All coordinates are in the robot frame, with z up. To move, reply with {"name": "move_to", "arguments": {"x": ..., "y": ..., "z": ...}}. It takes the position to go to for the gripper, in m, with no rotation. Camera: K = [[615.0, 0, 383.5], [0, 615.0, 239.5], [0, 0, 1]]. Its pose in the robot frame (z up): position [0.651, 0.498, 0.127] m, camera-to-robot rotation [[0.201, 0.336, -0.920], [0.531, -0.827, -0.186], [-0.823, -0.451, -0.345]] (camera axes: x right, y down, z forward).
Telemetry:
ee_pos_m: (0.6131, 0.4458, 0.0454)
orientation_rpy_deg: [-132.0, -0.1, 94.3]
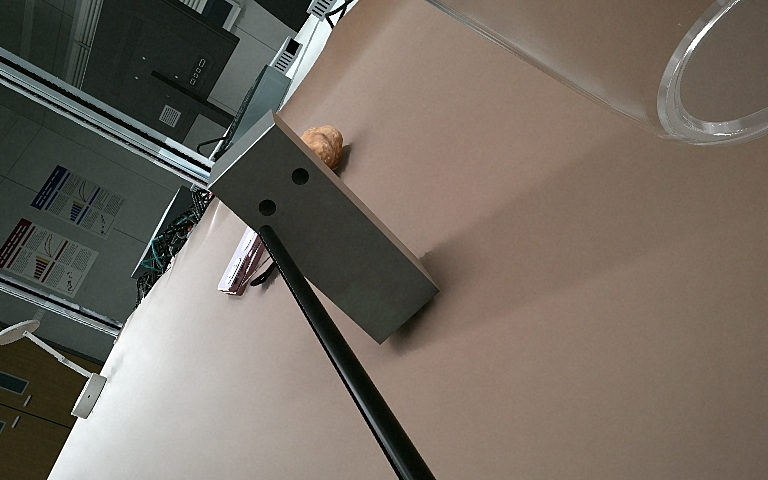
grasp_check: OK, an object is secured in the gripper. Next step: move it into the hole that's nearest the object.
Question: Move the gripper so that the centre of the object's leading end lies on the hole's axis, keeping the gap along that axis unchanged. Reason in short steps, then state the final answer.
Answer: Now at (0.6131, 0.4458, 0.0454)
Move by (0.0000, 0.0020, -0.0004)
x: 0.6131 + 0.0000 = 0.6131
y: 0.4458 + 0.0020 = 0.4478
z: 0.0454 - 0.0004 = 0.0450
Answer: {"name": "move_to", "arguments": {"x": 0.6131, "y": 0.4478, "z": 0.0450}}
